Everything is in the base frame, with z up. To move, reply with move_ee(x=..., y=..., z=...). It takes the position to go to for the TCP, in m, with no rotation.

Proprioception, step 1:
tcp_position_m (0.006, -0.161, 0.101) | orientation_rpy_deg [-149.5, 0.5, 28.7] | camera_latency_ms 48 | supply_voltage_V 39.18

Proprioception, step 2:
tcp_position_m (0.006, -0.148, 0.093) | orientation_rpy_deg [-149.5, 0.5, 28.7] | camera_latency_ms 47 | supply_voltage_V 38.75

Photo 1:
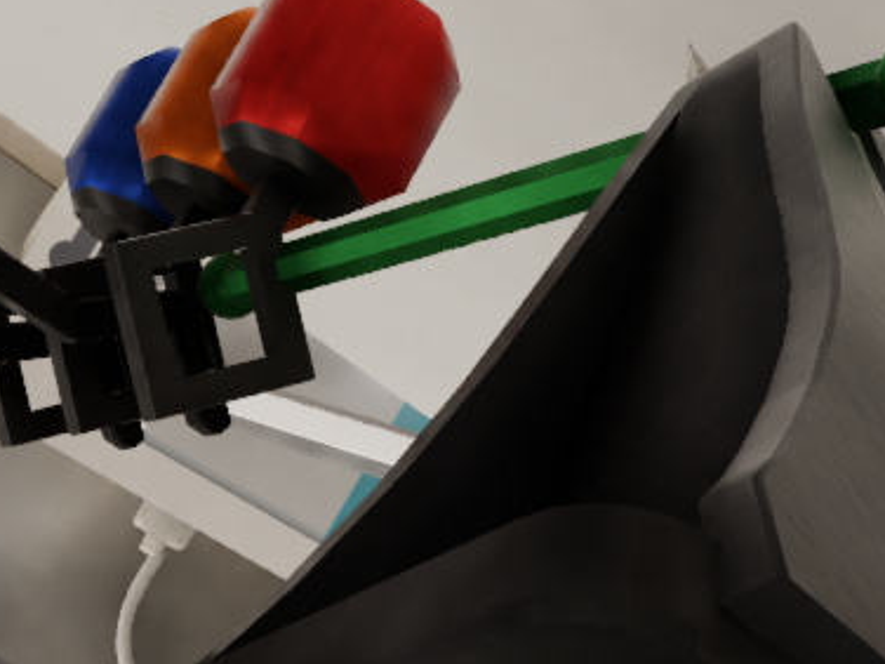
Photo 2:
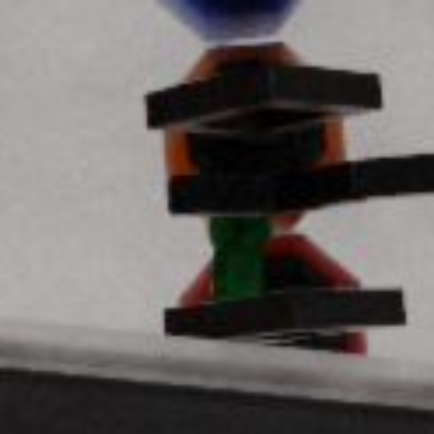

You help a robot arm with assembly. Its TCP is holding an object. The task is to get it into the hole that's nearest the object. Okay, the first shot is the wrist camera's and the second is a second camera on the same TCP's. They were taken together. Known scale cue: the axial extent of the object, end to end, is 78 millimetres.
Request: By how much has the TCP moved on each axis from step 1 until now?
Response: (0.000, 0.013, -0.008)
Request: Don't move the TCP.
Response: move_ee(x=0.006, y=-0.148, z=0.093)
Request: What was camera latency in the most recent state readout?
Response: 47 ms
